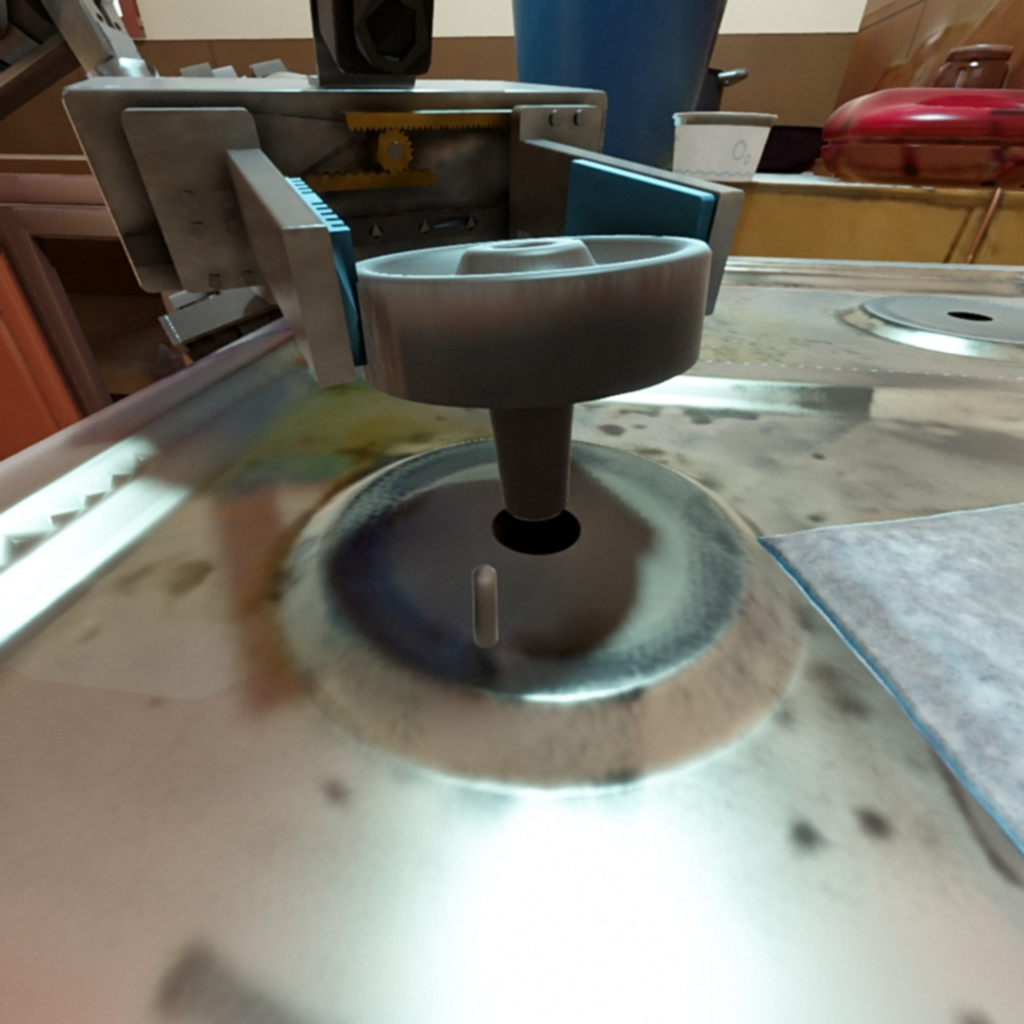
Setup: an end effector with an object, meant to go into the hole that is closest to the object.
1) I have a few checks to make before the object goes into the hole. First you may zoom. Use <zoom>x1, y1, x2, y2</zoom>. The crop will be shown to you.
<zoom>290, 150, 740, 600</zoom>
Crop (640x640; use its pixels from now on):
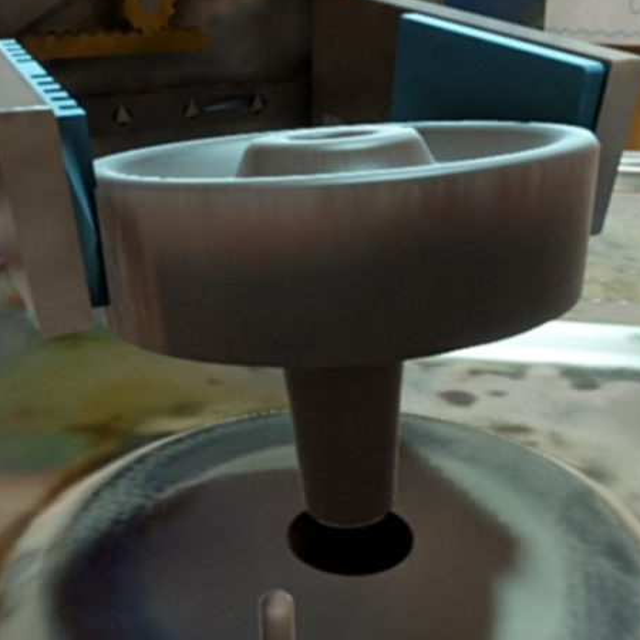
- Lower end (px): (349, 505)
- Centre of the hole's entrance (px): (350, 536)
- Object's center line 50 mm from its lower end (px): (334, 166)
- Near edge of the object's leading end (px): (348, 530)
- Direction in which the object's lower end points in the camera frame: [0.06, 0.86, 0.51]
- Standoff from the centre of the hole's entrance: 6.3 mm
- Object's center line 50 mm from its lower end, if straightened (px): (364, 169)
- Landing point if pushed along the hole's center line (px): (348, 537)
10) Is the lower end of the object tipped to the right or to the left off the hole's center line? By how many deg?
Right, 4 degrees
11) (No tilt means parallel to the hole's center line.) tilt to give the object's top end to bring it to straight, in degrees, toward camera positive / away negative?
+3°
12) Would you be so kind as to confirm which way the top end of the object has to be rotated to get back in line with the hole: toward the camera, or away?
Toward
